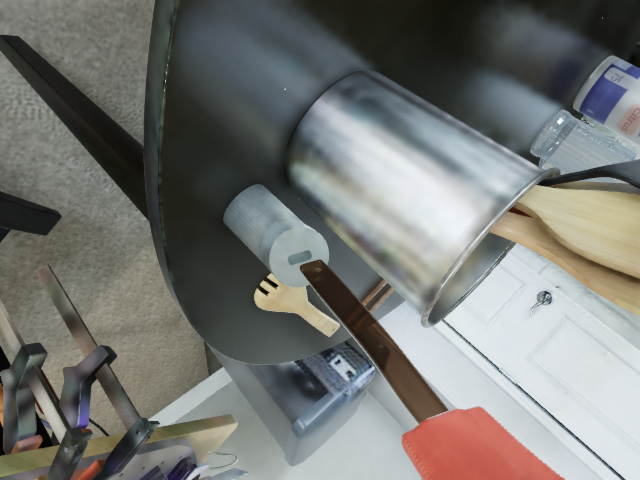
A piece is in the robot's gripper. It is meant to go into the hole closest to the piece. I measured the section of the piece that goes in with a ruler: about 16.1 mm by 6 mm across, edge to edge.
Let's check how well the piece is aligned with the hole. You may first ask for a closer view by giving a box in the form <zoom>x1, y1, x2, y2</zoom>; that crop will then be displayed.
<zoom>270, 210, 370, 310</zoom>
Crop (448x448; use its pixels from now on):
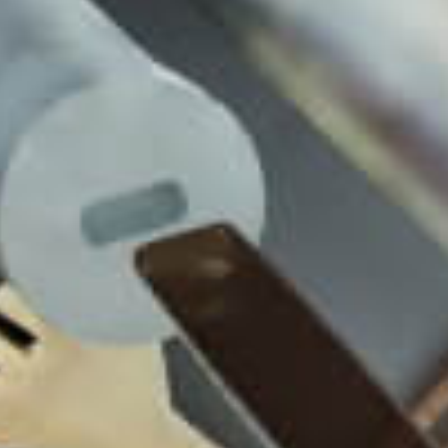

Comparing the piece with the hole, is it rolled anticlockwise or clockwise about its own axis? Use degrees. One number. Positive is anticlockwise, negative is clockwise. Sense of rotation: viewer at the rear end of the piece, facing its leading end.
+0.2

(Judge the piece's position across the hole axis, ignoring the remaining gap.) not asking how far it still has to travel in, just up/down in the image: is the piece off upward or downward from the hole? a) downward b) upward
a

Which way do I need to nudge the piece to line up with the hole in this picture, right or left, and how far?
Left, 4 mm

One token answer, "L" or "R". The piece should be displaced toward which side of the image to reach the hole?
L

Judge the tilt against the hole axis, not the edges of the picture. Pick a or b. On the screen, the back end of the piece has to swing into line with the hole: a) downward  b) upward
b

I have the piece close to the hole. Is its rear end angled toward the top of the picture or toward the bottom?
Bottom

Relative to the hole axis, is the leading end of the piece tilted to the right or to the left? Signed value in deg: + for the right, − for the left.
+2.3

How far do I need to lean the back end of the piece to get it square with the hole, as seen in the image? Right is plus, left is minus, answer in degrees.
2.3°
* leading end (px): [181, 246]
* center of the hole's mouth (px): [133, 213]
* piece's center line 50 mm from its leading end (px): [284, 366]
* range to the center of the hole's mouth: 31.7 cm
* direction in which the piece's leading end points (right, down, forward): [-0.27, -0.25, 0.93]
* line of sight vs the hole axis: 21.3°
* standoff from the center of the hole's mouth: 12 mm
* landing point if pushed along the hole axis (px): [159, 227]
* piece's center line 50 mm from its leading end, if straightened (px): [300, 349]
